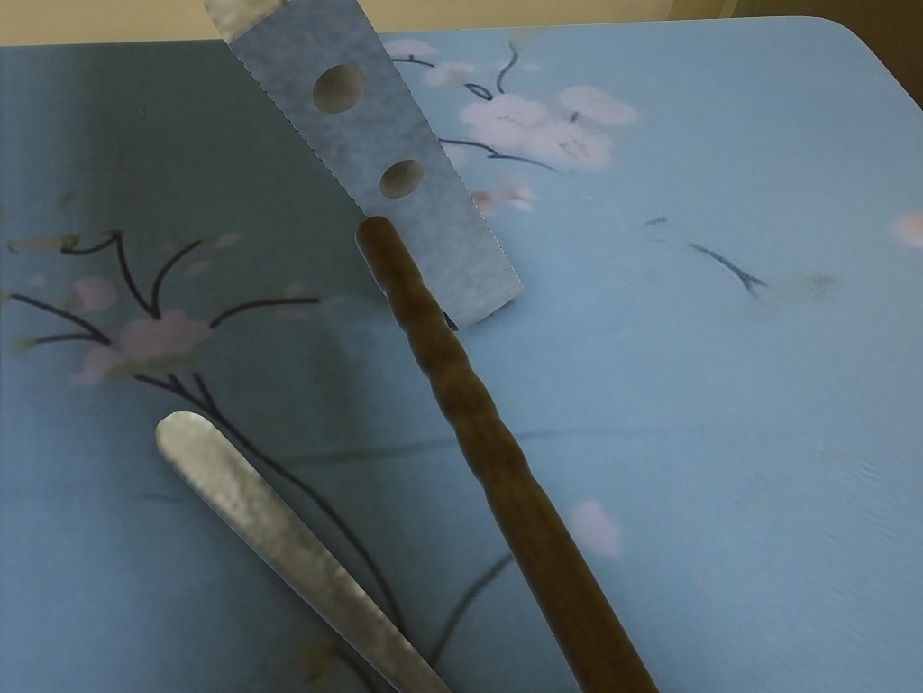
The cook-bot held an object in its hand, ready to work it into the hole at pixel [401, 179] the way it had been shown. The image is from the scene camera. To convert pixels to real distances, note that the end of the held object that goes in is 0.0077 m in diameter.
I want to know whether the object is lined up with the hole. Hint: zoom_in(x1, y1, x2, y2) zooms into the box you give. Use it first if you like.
zoom_in(230, 120, 510, 400)
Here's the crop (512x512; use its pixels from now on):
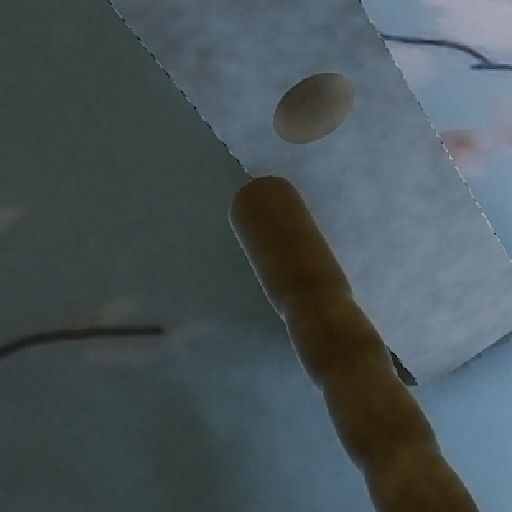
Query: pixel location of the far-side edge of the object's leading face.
[278, 228]
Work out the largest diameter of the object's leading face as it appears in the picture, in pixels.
76 px
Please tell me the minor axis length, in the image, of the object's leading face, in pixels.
61 px
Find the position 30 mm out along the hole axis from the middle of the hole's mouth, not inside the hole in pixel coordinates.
[446, 308]
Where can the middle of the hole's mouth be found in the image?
[314, 108]
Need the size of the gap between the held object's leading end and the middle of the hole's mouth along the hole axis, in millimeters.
9 mm
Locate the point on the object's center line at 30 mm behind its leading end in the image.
[360, 388]
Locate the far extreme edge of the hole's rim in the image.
[329, 134]
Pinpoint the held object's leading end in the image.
[262, 203]
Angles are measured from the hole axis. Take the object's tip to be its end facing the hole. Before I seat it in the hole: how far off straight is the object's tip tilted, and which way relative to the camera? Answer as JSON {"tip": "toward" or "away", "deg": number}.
{"tip": "away", "deg": 13.4}
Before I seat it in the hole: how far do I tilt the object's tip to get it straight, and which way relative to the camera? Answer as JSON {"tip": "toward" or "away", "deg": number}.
{"tip": "toward", "deg": 13.4}
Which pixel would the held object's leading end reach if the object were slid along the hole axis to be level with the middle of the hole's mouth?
[227, 146]
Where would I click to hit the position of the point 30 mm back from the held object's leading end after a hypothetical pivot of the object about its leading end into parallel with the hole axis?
[395, 421]
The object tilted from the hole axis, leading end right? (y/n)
yes
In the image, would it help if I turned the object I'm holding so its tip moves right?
No
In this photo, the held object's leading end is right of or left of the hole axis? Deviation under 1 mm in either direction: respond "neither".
left
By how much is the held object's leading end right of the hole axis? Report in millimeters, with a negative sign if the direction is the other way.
-10
